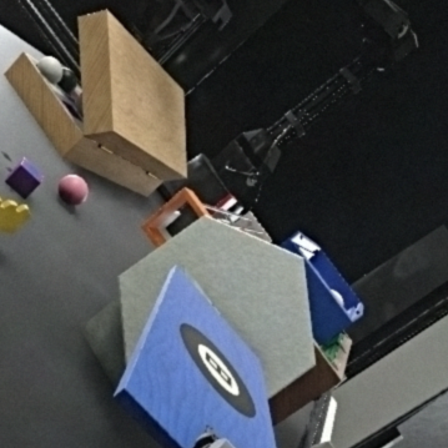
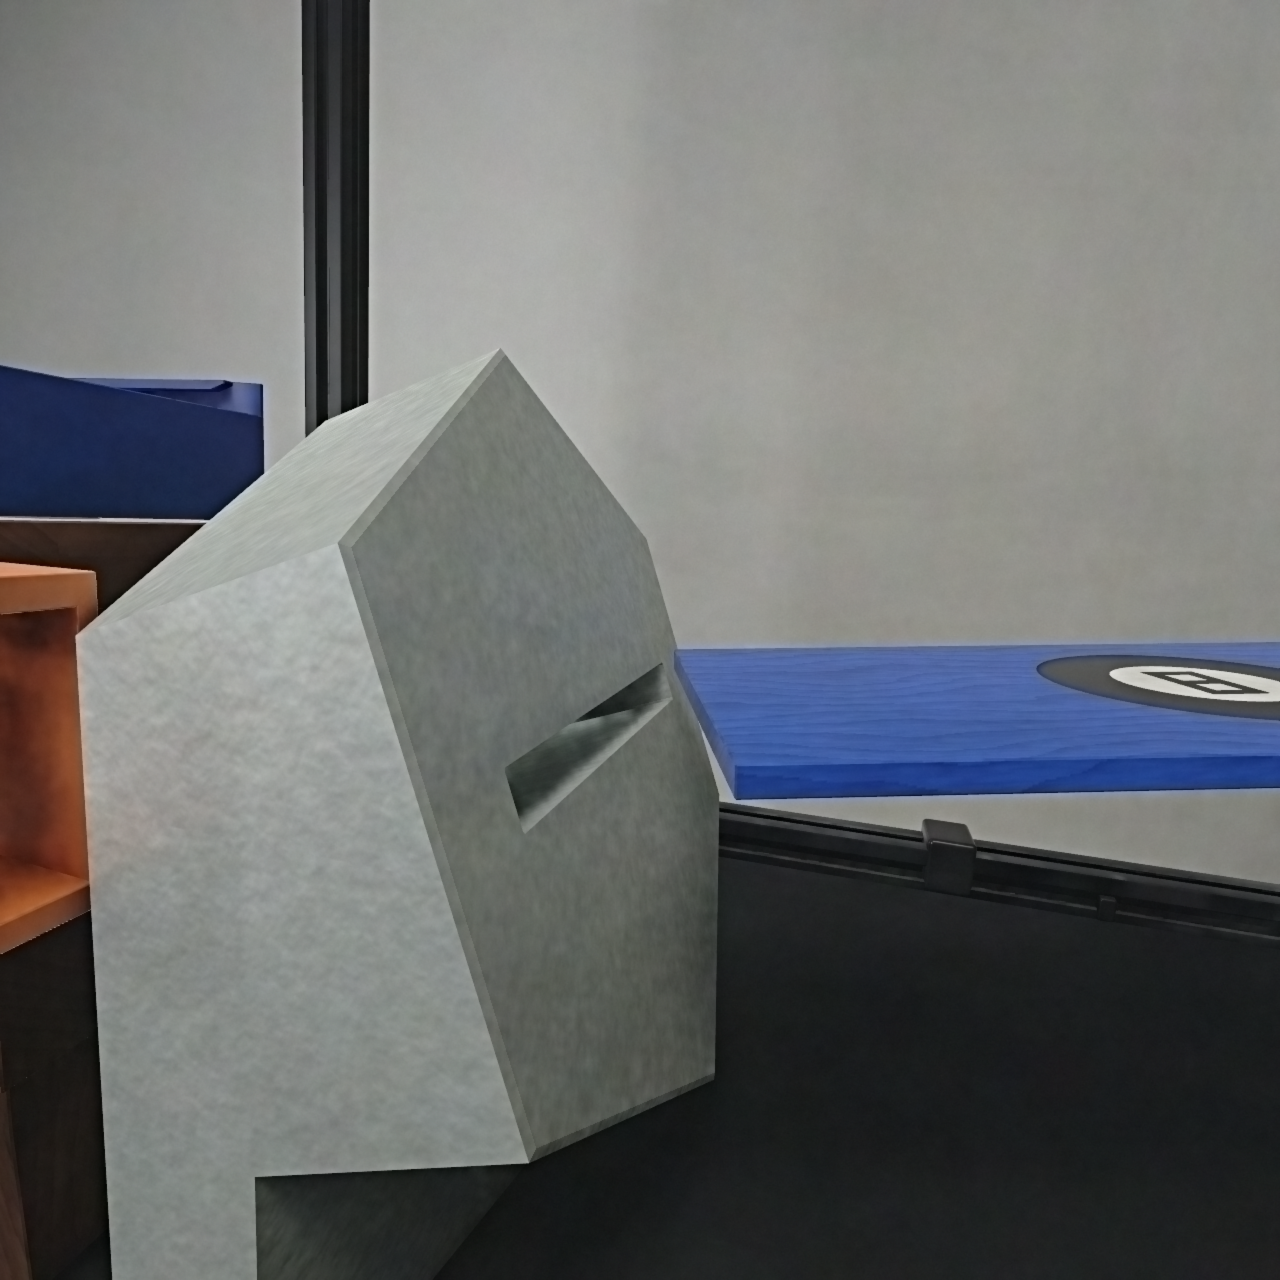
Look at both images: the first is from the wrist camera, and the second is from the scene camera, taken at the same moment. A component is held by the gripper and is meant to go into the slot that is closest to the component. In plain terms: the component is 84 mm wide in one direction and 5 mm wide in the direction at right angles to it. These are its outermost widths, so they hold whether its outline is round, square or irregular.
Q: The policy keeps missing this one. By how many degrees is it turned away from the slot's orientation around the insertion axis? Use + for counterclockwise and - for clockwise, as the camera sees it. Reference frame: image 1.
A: 4.3°

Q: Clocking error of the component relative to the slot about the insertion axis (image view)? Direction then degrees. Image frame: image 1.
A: CCW 4.3 deg

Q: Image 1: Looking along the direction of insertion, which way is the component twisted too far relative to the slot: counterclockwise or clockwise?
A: counterclockwise

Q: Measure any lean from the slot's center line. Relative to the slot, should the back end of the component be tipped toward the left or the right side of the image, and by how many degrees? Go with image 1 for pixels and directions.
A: Toward the right side, 1.7 degrees

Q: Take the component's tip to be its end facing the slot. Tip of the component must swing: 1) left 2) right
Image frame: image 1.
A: 1

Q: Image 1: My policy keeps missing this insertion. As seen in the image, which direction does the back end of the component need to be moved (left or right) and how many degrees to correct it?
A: Right, 1.7 degrees

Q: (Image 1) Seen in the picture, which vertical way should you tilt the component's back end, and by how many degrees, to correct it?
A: Up, 24.5°

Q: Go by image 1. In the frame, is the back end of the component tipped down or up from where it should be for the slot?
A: down

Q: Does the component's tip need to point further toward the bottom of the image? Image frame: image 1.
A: Yes
